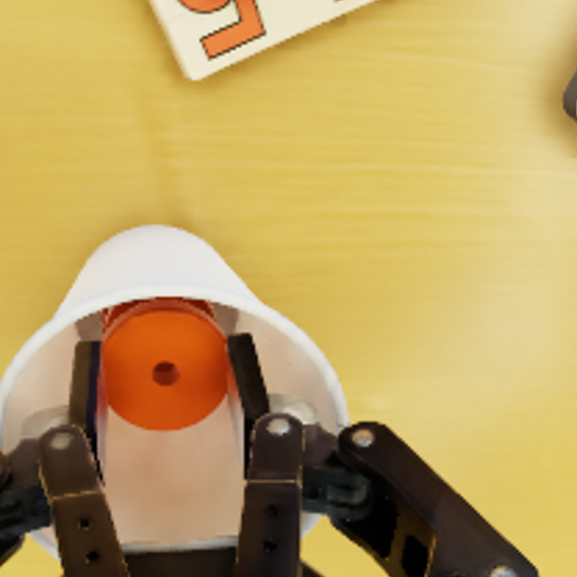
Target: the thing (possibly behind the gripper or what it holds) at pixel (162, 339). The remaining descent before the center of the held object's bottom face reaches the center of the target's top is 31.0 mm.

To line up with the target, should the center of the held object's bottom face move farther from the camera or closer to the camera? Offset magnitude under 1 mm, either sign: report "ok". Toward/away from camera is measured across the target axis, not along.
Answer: farther

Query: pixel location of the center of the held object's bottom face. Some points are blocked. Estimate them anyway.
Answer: [163, 360]

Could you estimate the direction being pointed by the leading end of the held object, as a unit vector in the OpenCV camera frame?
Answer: [-0.13, -0.31, 0.94]

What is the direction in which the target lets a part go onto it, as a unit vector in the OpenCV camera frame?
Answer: [-0.11, -0.32, 0.94]

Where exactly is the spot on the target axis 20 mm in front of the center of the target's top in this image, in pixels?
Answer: [165, 365]

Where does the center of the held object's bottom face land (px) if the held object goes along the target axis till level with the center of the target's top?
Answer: [158, 320]
